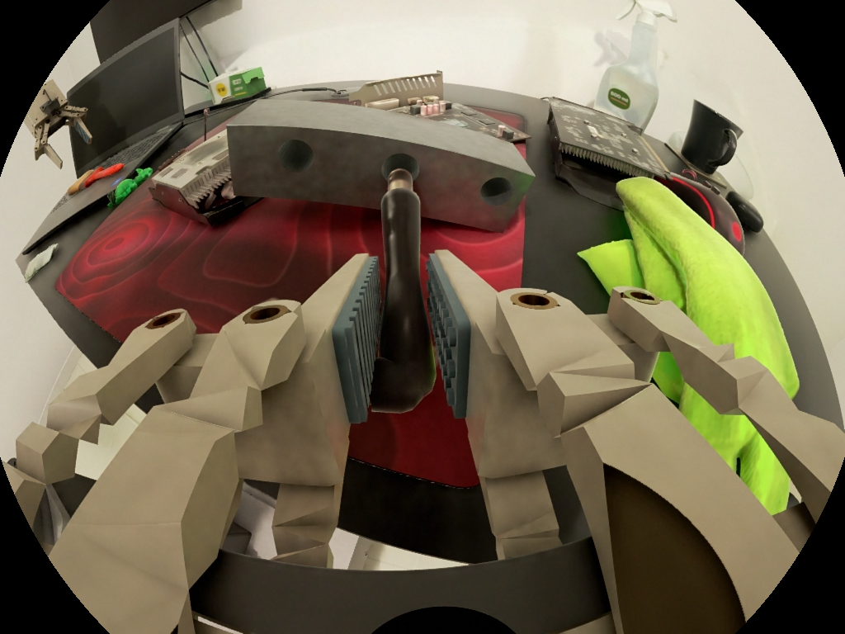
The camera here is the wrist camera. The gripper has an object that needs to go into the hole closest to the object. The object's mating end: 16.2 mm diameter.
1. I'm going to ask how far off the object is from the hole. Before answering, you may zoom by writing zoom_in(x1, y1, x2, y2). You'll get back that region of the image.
zoom_in(330, 120, 490, 280)
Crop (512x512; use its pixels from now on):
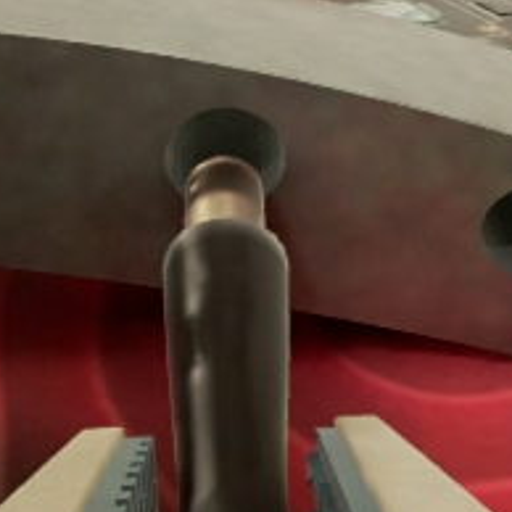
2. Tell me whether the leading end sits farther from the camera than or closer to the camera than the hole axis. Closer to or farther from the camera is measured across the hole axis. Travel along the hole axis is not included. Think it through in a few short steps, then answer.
Leading end at (223, 182), hole at (225, 160)
Gap along the axis ≈ 1.9 mm
Pushed straight in, it lands at (223, 176)
Its miss has a component of 16.8 px farther from the camera
Scale that way ≈ 5.74 px/mm
Offset = 16.8 / 5.74 = 2.9 mm
=> farther
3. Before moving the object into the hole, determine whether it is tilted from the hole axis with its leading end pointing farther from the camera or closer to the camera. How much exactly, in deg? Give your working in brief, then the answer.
Leading end at (223, 182)
50 mm back along its center line: (225, 404)
If it were straight, that would be at (224, 403)
The difference has a component of 0.8 px farther from the camera
At about 6.71 px/mm, that's 0.8 / 6.71 = 0.1 mm
Its tail end leans asin(0.1 / 50) = 0° that way
=> 0°
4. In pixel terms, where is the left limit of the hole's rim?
(164, 161)
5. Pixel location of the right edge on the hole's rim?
(285, 160)
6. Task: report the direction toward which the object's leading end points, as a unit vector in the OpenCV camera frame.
[-0.06, -0.82, 0.57]
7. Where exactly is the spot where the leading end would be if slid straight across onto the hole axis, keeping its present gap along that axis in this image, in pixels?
(225, 165)
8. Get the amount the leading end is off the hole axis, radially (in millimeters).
2.9
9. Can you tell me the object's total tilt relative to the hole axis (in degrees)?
0
